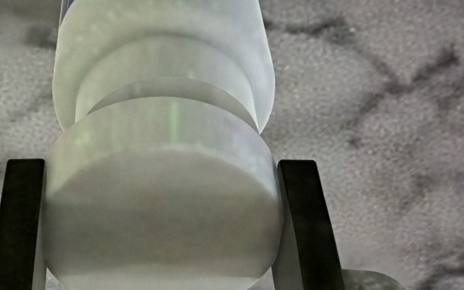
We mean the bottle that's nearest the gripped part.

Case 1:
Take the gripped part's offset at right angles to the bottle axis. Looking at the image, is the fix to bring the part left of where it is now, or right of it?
The fix is to bring it right.
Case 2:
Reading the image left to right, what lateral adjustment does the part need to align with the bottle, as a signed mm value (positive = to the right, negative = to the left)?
+2.2 mm
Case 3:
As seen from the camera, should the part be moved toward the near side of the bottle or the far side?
far
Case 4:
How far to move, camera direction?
5.9 mm away from the camera.
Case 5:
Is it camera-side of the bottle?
Yes.
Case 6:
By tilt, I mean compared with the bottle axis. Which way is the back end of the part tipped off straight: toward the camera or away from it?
The back end is tipped away from the camera.
